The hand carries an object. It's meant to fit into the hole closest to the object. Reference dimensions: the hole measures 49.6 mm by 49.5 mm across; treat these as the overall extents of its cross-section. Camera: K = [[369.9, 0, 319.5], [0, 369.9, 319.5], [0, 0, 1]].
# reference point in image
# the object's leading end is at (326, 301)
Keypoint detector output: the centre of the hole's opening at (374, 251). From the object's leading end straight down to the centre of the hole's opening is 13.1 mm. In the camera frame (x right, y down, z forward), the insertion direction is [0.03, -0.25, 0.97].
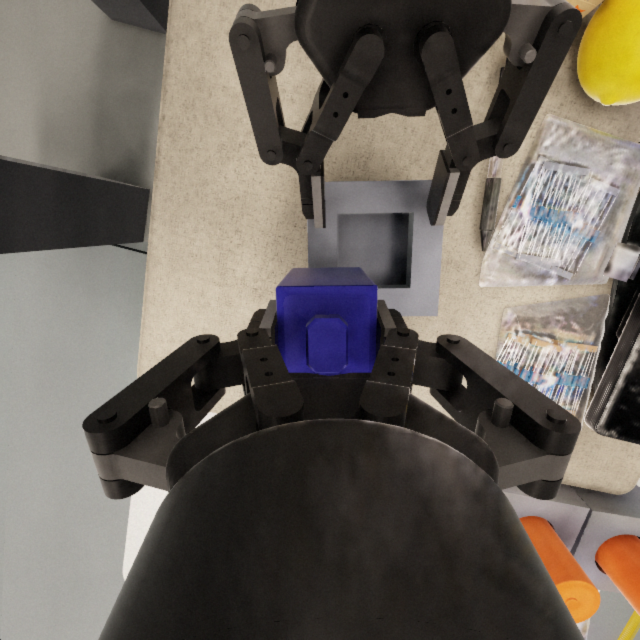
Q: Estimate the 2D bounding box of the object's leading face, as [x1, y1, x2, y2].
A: [291, 266, 361, 334]
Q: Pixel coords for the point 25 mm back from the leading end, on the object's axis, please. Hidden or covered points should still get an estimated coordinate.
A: (326, 309)
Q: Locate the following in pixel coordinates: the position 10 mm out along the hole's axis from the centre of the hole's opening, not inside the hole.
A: (376, 252)
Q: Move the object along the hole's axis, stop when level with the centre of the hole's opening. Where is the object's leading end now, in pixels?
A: (326, 297)
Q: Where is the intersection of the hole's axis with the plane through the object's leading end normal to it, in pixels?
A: (377, 253)
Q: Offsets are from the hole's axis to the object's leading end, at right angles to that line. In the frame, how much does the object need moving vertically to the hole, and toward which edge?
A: 31.2 mm, toward the top edge
